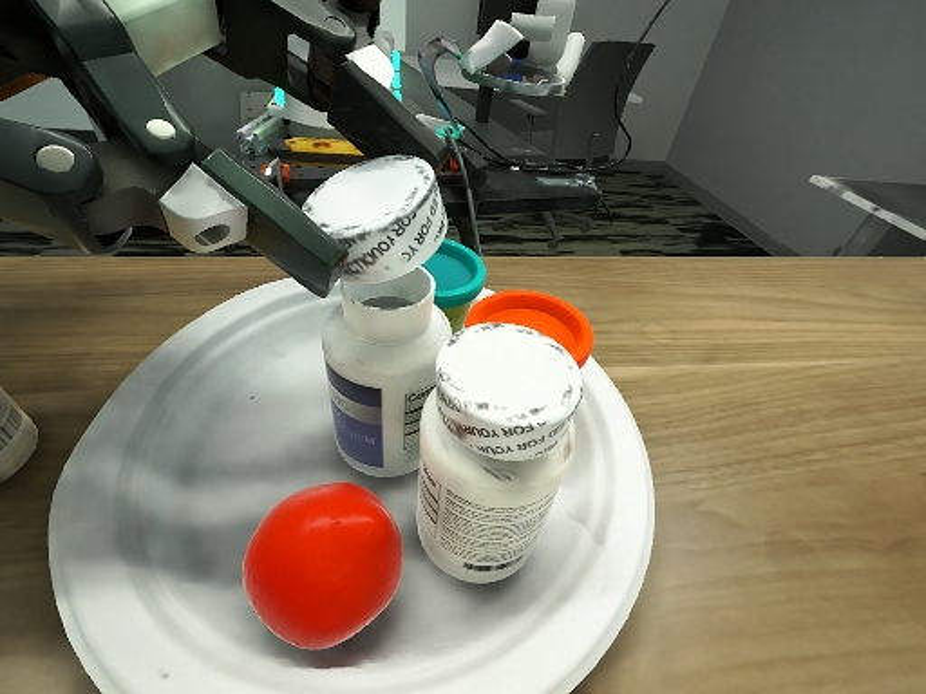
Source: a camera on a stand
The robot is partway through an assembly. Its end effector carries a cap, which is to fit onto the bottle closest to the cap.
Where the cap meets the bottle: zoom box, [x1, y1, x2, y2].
[280, 170, 470, 360]
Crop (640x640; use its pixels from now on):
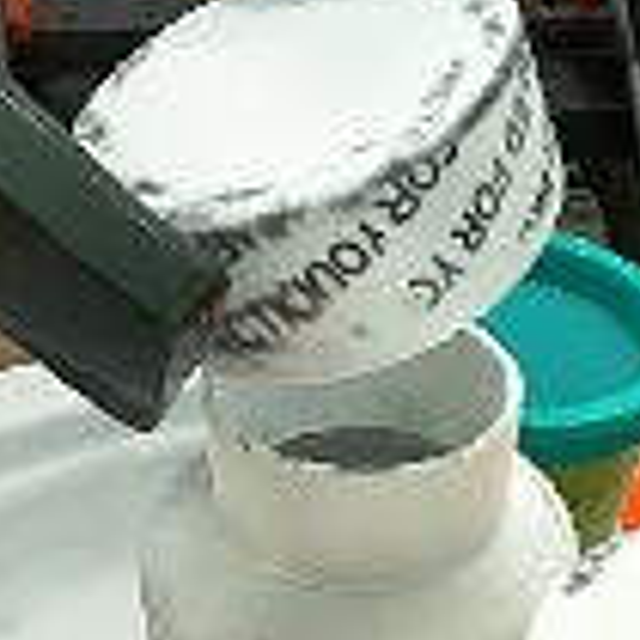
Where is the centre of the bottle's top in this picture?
x=362, y=378
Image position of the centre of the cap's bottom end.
x=363, y=246
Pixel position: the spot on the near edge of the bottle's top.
x=363, y=477
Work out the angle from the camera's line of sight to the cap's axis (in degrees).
58°
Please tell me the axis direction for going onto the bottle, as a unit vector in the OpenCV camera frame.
[-0.11, 0.74, 0.66]
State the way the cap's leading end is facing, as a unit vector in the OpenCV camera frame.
[0.24, 0.62, 0.75]
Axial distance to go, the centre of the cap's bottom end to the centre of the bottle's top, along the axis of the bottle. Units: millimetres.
14 mm
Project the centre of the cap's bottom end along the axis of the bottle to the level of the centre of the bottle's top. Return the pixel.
x=364, y=379
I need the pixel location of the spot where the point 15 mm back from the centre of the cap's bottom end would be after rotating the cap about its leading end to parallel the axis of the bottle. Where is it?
x=361, y=82
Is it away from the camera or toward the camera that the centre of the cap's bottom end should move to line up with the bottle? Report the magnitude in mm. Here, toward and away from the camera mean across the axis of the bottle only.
0 mm
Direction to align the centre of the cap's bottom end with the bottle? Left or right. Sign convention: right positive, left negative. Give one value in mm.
0
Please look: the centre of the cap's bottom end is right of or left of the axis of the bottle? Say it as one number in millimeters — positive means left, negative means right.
0
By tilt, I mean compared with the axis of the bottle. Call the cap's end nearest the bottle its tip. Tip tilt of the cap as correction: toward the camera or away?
As correction, the tip should be tilted 6° toward the camera.
